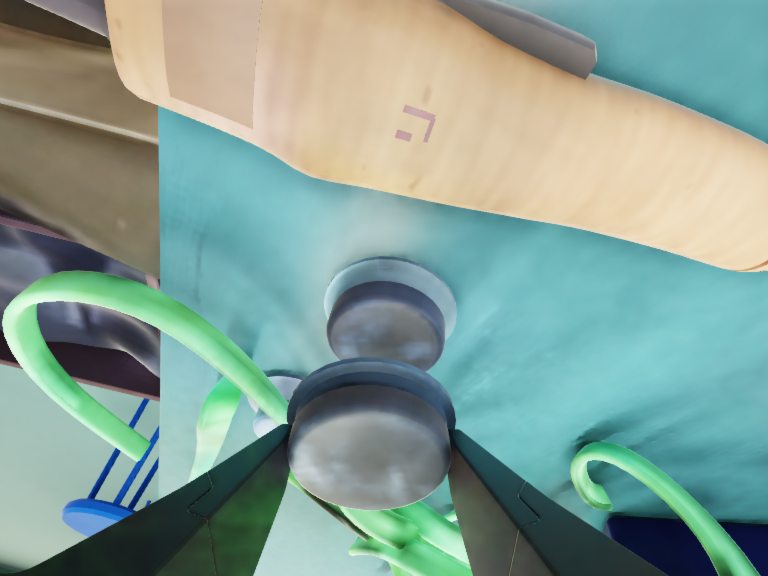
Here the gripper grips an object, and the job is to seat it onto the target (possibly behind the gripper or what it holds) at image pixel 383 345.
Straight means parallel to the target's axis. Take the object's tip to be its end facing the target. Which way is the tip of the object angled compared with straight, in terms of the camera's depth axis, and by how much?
Away from the camera, 8°

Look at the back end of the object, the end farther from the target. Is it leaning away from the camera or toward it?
Toward it

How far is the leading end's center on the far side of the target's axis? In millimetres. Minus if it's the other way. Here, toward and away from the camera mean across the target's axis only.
4

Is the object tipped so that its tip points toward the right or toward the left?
Its tip points toward the left.

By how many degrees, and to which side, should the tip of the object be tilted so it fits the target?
5° to the right

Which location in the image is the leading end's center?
(371, 418)

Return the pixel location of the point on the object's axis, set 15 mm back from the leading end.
(369, 457)

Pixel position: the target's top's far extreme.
(377, 381)

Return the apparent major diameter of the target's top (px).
117 px

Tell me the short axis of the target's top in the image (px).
79 px

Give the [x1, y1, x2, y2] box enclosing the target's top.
[326, 302, 441, 382]

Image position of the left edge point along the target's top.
(326, 335)

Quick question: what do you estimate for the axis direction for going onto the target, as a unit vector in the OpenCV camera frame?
[0.13, -0.63, 0.77]

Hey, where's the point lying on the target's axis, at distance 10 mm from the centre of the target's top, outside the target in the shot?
(380, 365)

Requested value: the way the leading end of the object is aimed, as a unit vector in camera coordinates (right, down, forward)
[0.02, -0.53, 0.85]

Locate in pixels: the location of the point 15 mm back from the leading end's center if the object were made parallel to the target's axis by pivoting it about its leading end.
(364, 460)
